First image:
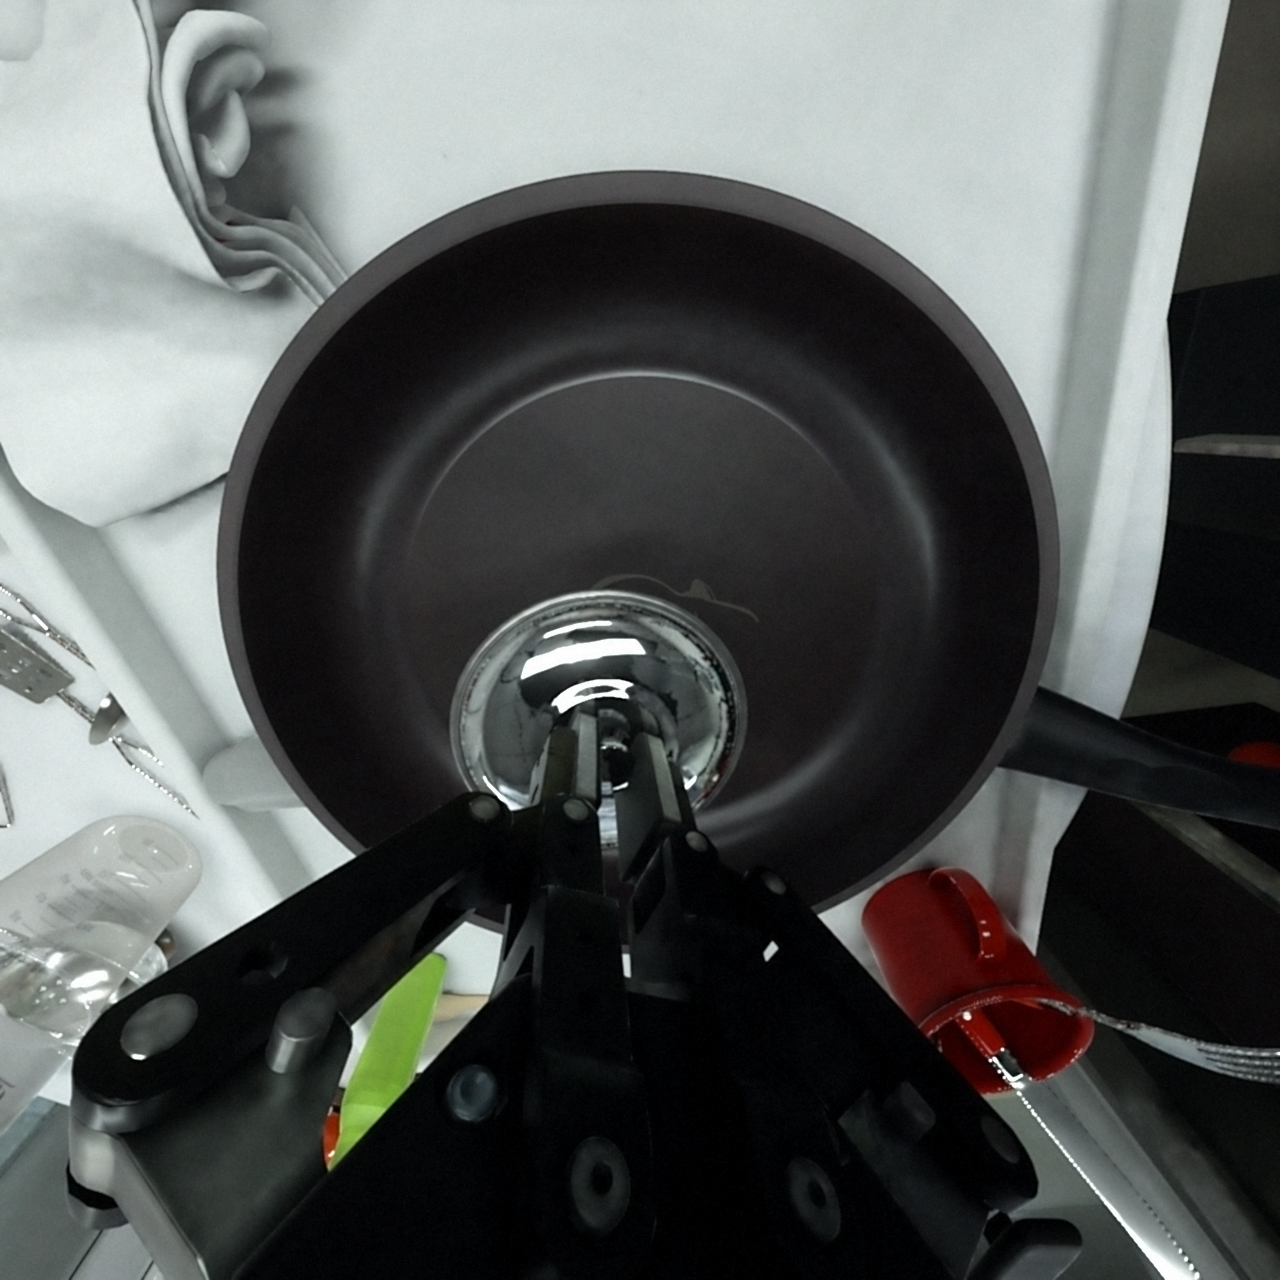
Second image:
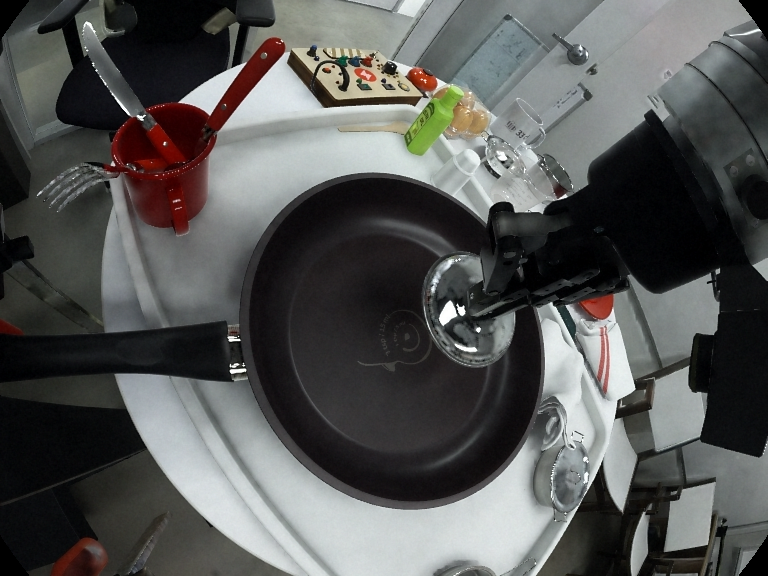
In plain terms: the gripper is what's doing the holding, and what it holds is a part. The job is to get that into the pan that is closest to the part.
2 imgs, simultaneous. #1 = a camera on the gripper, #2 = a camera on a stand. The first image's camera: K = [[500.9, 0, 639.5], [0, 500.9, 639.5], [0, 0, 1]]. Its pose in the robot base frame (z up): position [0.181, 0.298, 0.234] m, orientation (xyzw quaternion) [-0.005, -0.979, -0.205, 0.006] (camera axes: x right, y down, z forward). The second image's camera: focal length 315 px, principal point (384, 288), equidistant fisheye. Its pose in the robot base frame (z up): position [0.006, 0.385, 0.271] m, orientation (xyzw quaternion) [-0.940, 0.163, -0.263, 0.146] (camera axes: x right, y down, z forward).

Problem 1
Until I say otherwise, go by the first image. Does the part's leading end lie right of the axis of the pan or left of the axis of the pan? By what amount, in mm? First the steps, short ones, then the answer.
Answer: Leading end at (603, 730), pan at (644, 686)
Gap along the axis ≈ 34.8 mm
Pushed straight in, it lands at (608, 679)
Its miss has a component of 36.3 px left
Scale that way ≈ 2.57 px/mm
Offset = 36.3 / 2.57 = 14.1 mm
Answer: 14.1 mm left

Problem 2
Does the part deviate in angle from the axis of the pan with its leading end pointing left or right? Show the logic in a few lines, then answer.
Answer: Leading end at (603, 730)
20 mm back along its center line: (607, 765)
If it were straight, that would be at (600, 769)
The difference has a component of 7.3 px right
At about 3.48 px/mm, that's 7.3 / 3.48 = 2.1 mm
Its tail end leans asin(2.1 / 20) = 6° that way, so its leading end points left
Answer: left

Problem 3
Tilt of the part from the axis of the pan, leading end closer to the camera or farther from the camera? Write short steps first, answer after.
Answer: If it were straight, the part would be seen about 34° from end-on
It's seen about 30° from end-on
Its tail end leans 34 - 30 = 4° closer to the camera, so its leading end points farther from the camera
Answer: farther

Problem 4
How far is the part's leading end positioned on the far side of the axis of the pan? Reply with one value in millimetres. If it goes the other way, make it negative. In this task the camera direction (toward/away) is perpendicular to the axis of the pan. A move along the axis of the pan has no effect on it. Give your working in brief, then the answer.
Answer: The first image: leading end at (603, 730), pan at (644, 686)
The second image: leading end at (472, 308), pan at (433, 321)
Let g be the gap along the axis, d the offset away from the first image's camera, and s the offset to the right in the first image
s ≈ -14.1 mm
In the first image it looks 13.5 mm out along the axis: 0.49 g + 0.87 d + 0.06 s = 13.5
In the second image it looks 32.8 mm out along the axis: 0.63 g + 0.07 d - 0.77 s = 32.8
Solving: g = 35.2 mm, d = -3.3 mm
Answer: -3.3
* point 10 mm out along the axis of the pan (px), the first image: (645, 699)
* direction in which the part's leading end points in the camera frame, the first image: [-0.12, -0.33, 0.93]
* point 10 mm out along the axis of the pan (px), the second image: (440, 318)
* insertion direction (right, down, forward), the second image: [-0.45, 0.36, 0.82]
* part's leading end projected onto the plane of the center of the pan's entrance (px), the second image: (446, 320)

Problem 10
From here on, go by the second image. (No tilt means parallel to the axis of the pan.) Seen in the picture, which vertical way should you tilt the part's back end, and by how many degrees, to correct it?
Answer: Up, 4°

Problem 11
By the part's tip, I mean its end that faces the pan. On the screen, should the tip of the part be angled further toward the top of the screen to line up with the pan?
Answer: No
